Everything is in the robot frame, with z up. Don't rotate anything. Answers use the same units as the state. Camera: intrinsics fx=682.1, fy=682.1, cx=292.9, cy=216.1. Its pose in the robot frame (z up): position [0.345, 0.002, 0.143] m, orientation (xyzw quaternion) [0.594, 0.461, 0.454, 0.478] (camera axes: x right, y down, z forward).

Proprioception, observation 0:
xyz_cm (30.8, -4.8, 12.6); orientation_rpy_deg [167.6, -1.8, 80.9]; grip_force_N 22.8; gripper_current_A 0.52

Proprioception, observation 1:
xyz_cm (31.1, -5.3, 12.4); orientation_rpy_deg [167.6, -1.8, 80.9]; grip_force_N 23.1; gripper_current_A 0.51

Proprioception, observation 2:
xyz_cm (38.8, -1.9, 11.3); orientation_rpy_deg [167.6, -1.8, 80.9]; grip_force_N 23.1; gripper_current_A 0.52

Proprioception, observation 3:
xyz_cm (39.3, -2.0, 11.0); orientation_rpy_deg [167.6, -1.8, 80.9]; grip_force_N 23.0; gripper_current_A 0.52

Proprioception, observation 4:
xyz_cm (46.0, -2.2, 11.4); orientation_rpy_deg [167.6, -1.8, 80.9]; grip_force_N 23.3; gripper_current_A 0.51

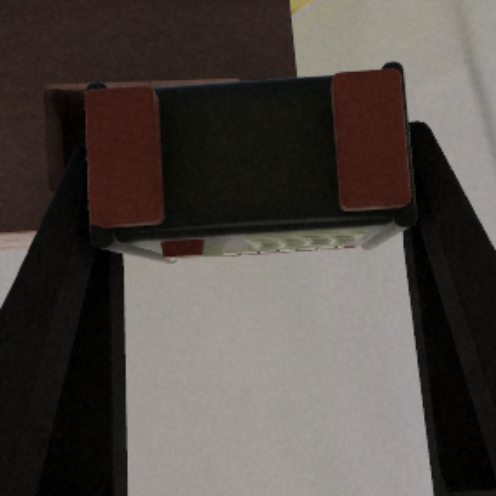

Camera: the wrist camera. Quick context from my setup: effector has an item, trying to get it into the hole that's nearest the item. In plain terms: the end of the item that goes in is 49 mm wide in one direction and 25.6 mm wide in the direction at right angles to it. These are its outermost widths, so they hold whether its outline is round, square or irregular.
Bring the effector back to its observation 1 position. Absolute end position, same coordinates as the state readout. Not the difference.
(31.1, -5.3, 12.4)
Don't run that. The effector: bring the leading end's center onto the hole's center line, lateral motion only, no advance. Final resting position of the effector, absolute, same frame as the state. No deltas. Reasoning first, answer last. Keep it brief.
Now at (46.0, -2.2, 11.4)
Move by (-0.9, -2.5, -2.4)
x: 46.0 - 0.9 = 45.1
y: -2.2 - 2.5 = -4.7
z: 11.4 - 2.4 = 9.0
Final answer: (45.1, -4.7, 9.0)
